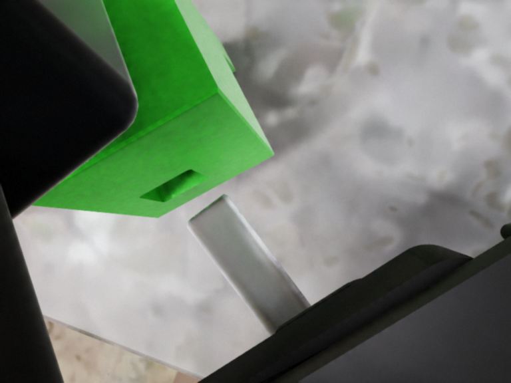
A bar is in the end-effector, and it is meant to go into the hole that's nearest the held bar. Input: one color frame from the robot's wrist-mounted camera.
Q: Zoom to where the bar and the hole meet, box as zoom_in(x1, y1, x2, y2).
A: zoom_in(40, 73, 350, 383)
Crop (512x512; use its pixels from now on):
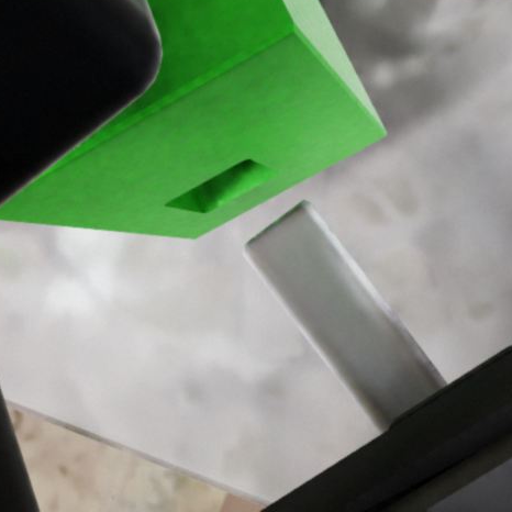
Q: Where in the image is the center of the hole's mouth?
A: [225, 188]
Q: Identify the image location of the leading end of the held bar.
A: [274, 221]
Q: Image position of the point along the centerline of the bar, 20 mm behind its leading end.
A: [340, 307]
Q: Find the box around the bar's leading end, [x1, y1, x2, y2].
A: [238, 196, 308, 250]
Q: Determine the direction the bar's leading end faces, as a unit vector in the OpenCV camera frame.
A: [-0.60, -0.80, -0.07]
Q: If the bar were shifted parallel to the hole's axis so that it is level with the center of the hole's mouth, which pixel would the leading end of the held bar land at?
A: [256, 182]
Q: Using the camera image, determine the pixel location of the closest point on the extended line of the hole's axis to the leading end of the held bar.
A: [244, 229]
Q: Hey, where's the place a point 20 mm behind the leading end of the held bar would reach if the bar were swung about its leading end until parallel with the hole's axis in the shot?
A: [321, 321]
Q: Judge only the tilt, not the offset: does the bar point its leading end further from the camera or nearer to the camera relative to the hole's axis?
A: Nearer
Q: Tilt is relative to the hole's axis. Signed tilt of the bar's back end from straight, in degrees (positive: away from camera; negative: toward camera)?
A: +14°
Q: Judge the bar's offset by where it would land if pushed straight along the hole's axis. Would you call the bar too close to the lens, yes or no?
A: No
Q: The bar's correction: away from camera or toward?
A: Toward the camera.
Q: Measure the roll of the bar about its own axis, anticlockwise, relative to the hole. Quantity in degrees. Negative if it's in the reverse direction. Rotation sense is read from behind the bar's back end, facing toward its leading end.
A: -11
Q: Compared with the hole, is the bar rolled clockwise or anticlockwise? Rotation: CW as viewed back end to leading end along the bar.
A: Clockwise
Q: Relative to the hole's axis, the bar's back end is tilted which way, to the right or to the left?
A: Right
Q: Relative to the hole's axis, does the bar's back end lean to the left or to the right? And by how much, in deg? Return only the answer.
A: 12° right
